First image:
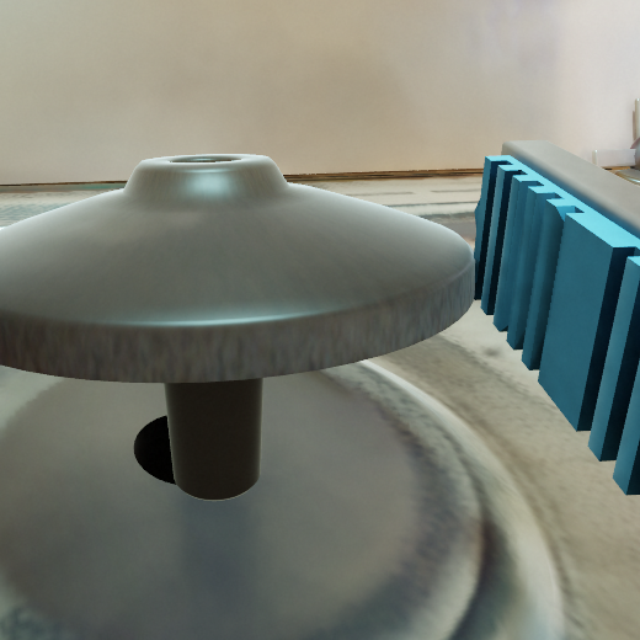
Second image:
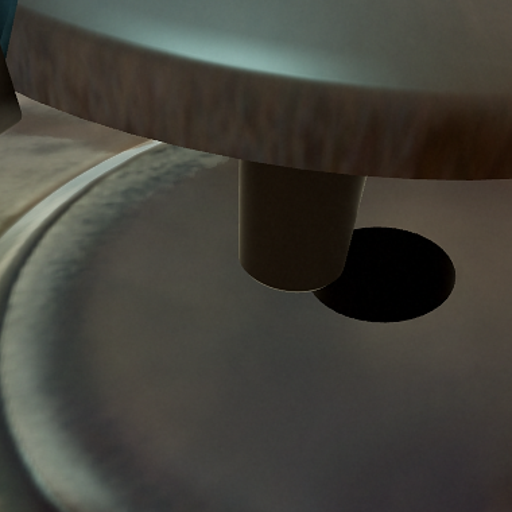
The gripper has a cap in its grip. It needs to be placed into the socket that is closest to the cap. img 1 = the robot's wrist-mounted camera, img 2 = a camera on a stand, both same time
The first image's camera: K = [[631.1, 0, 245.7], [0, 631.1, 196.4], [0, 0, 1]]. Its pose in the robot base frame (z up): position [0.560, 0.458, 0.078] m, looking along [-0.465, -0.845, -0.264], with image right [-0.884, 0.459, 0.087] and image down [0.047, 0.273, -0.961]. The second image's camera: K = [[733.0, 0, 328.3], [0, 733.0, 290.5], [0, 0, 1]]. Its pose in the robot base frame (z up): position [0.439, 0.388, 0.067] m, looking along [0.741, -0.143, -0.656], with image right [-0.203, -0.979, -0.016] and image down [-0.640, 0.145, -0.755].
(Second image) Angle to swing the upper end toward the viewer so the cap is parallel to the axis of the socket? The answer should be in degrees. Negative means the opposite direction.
5

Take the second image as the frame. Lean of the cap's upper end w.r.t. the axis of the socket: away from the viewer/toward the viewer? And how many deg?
away, 5°

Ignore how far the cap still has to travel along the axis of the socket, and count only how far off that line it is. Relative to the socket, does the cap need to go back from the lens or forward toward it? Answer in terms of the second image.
Back from the lens, 1.9 mm.

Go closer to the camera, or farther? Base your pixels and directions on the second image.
Farther.

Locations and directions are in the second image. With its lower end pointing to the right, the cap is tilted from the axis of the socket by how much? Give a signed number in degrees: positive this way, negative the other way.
-8

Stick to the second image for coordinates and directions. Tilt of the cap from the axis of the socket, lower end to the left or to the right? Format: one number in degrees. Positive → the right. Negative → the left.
-8
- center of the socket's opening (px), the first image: (191, 446)
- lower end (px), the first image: (217, 477)
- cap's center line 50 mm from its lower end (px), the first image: (206, 182)
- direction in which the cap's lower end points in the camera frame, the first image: [0.03, 0.99, 0.15]
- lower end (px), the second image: (291, 264)
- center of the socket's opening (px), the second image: (380, 271)
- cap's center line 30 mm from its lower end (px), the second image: (317, 48)
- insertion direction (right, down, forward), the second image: [0.02, 0.75, 0.66]
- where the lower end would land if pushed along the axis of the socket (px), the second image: (292, 281)
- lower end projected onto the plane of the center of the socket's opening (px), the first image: (216, 492)

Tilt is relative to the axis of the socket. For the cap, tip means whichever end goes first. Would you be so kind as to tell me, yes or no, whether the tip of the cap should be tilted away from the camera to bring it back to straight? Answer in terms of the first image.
Yes

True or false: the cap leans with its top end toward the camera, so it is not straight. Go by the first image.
False
